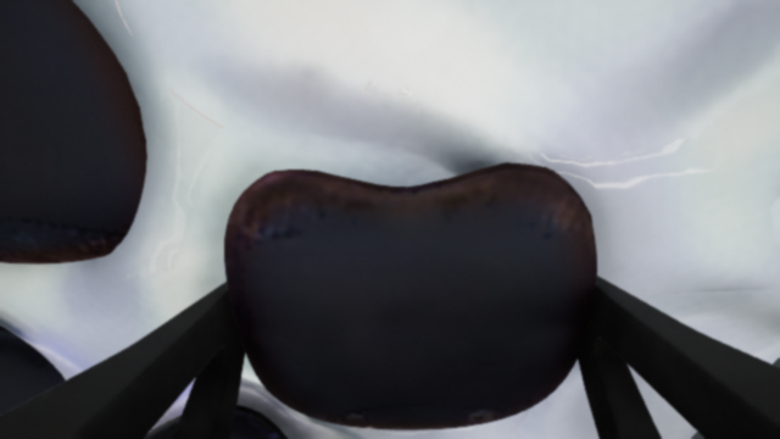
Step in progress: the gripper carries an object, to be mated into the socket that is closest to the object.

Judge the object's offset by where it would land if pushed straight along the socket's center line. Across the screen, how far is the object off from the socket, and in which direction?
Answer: 5.1 mm to the right
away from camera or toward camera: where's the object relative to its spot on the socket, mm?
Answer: toward camera, 8.2 mm
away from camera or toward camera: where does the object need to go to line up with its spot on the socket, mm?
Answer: away from camera, 8.2 mm
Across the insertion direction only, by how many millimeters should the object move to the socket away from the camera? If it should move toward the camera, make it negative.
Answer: +8.2 mm
